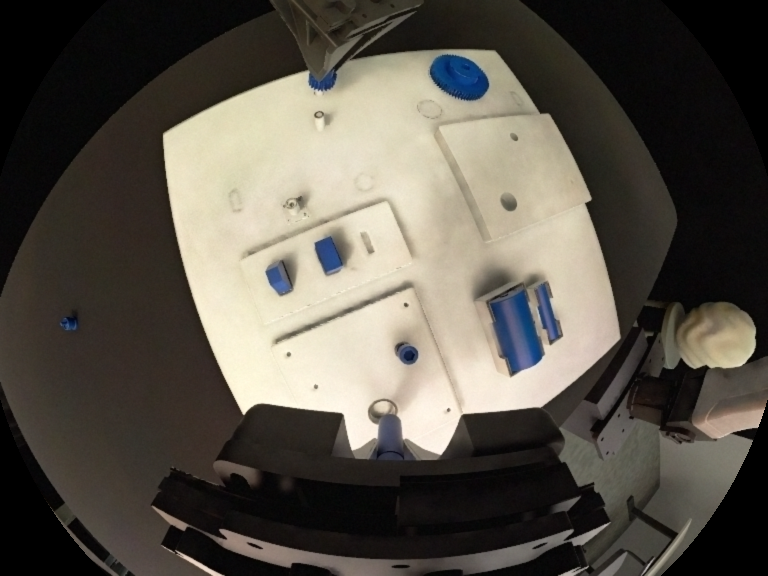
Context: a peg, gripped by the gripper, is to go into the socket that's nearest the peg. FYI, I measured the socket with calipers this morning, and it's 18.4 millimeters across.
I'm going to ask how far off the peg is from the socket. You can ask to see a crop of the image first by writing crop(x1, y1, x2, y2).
crop(360, 380, 460, 480)
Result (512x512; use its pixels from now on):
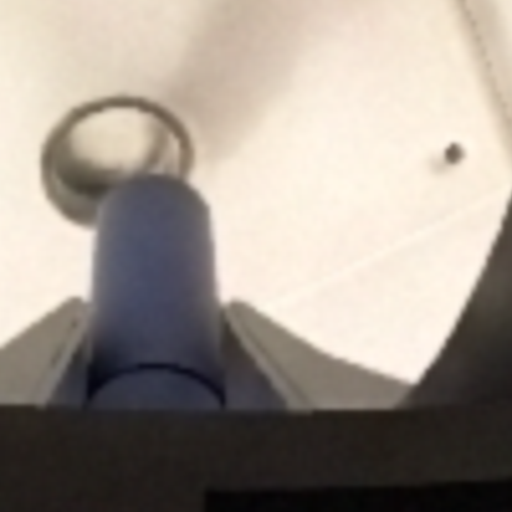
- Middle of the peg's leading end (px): (153, 224)
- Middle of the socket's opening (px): (118, 166)
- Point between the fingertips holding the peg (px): (149, 327)
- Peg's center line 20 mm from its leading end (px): (154, 294)
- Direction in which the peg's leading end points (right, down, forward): [0.02, 0.03, 1.00]
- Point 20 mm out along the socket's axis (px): (141, 224)
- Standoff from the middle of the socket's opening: 15.9 mm
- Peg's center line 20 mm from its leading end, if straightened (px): (183, 292)
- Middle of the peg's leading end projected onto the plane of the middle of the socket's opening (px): (134, 178)
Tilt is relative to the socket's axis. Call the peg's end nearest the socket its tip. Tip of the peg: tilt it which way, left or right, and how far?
10° to the left
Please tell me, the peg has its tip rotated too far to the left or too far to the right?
Too far to the right.
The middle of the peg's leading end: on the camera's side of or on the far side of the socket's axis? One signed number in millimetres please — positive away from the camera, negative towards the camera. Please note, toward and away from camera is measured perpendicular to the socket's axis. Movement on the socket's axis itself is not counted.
+2.8
